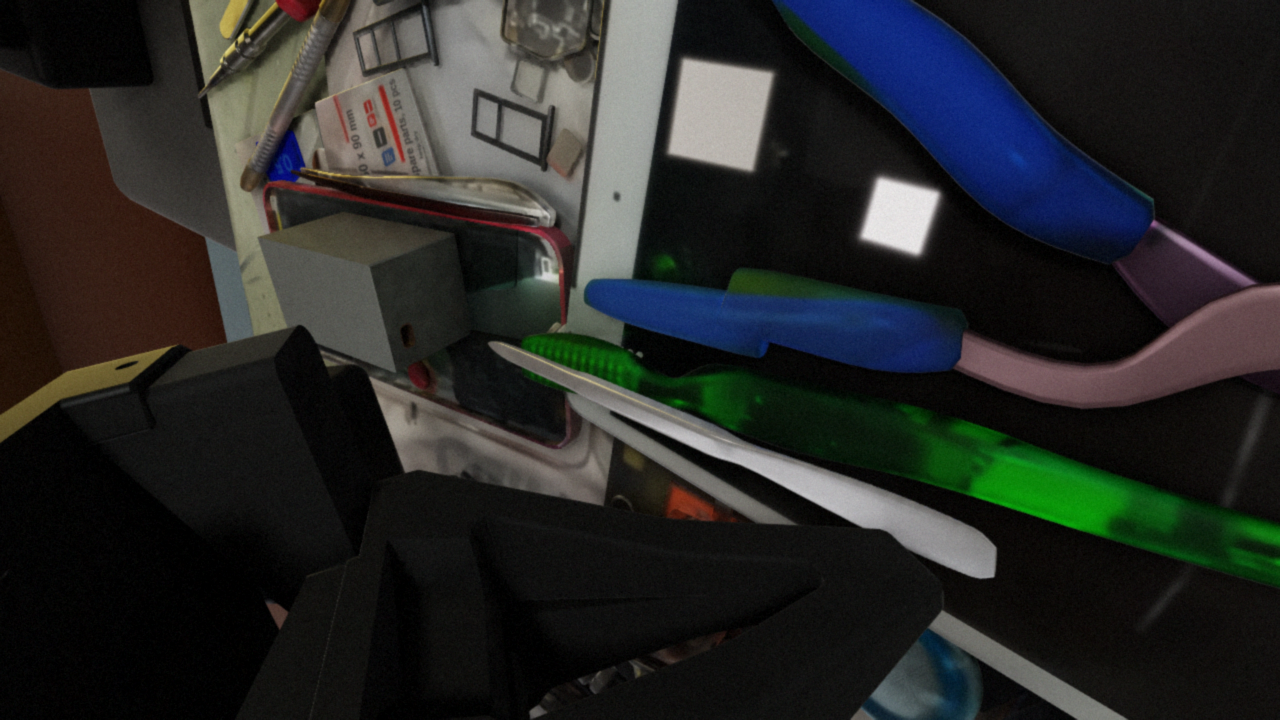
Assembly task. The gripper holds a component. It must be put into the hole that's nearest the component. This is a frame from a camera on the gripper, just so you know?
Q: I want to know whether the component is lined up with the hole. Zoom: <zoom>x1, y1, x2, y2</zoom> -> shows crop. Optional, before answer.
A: <zoom>360, 230, 590, 460</zoom>
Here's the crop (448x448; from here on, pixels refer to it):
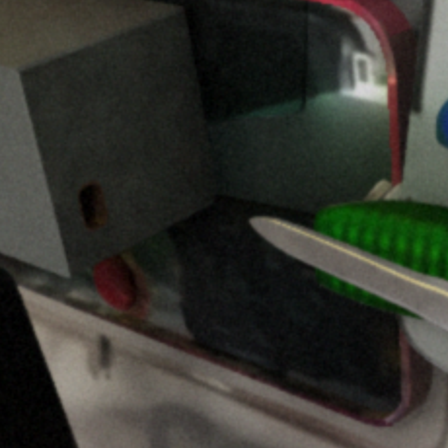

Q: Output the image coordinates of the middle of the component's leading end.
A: (250, 221)

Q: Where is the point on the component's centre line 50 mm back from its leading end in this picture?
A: (429, 298)

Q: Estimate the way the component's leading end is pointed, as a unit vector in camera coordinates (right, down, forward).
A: [-0.62, -0.21, 0.75]

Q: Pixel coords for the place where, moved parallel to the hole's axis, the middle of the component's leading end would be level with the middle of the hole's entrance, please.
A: (121, 181)

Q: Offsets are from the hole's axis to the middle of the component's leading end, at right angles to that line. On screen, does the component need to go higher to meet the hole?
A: No

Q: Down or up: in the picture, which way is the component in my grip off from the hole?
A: up

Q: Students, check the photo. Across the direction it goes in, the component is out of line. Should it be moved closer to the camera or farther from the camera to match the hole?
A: Closer

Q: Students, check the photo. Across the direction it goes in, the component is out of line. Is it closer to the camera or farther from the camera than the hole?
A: Farther

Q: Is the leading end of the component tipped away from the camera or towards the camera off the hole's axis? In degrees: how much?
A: Away, 18°

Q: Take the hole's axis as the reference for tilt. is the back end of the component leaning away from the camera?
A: no
